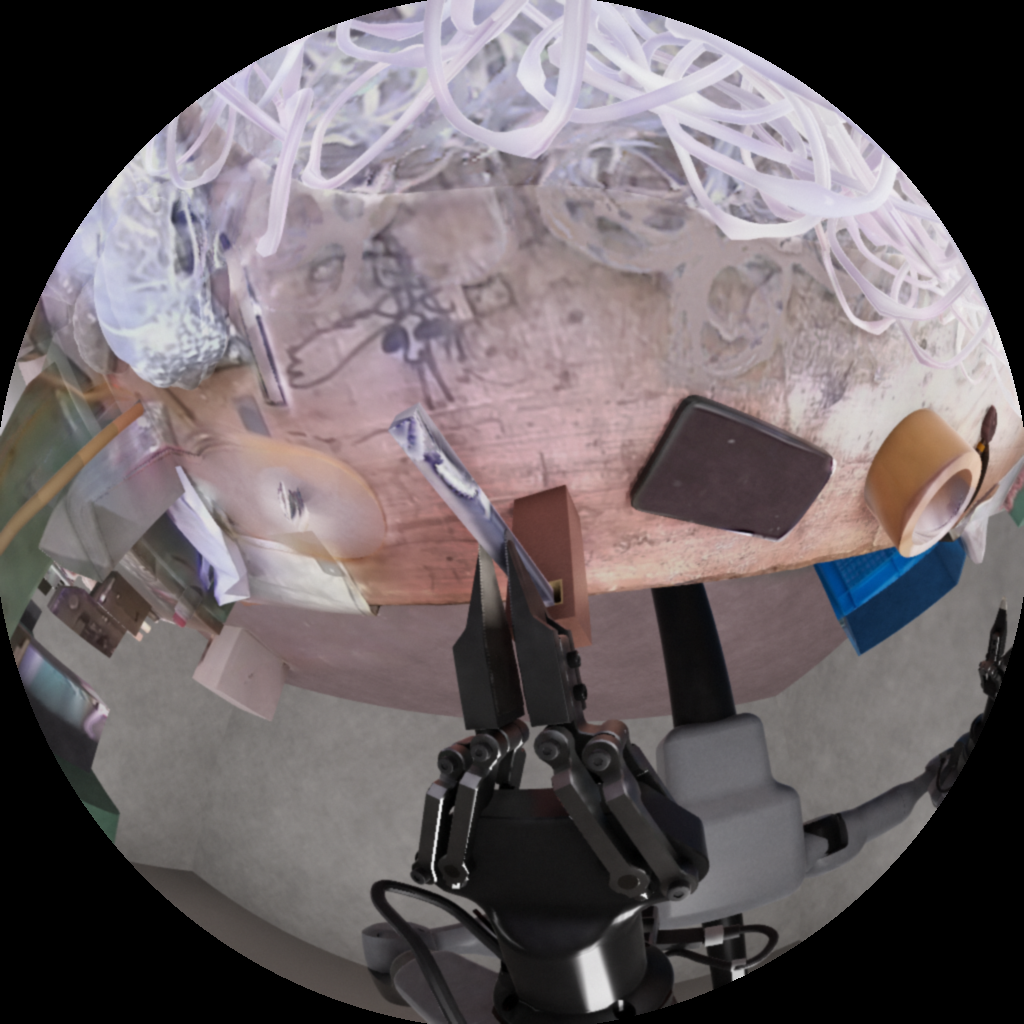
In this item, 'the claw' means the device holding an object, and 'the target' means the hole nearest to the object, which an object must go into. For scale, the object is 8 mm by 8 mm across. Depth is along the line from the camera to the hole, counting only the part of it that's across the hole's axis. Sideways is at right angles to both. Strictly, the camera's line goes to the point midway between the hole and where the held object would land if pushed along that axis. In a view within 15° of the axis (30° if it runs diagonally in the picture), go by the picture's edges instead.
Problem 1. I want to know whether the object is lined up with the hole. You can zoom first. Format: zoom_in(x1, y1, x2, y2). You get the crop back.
zoom_in(480, 550, 580, 650)
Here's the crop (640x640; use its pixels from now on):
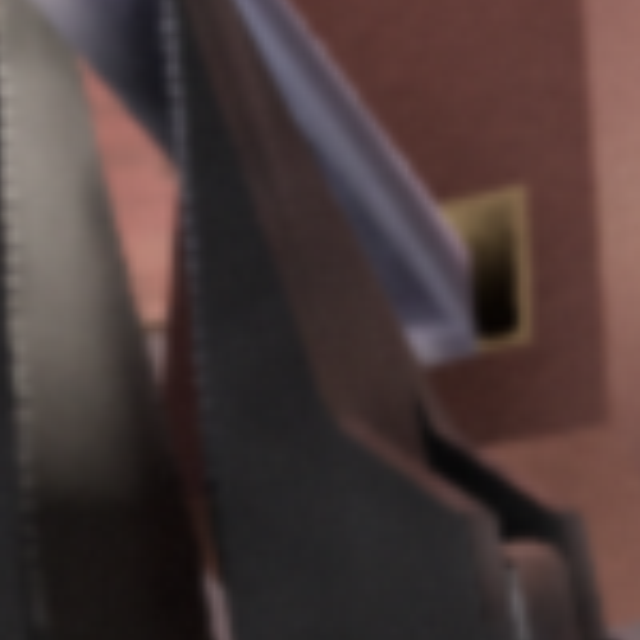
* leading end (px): (416, 317)
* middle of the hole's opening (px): (437, 280)
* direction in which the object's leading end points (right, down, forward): [0.44, 0.64, 0.63]
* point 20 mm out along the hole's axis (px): (330, 111)
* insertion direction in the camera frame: [0.41, 0.69, 0.60]
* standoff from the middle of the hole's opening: 4 mm
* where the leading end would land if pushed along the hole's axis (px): (438, 350)
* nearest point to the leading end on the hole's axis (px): (416, 246)
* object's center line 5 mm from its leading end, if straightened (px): (389, 277)
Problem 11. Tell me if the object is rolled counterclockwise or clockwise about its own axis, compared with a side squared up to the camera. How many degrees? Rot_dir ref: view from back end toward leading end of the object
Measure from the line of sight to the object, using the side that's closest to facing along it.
28 degrees clockwise
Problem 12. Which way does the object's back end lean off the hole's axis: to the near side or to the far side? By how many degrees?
2 degrees to the near side
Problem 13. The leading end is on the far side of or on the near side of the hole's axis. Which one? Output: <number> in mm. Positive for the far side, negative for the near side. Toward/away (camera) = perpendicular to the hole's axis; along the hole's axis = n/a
-5
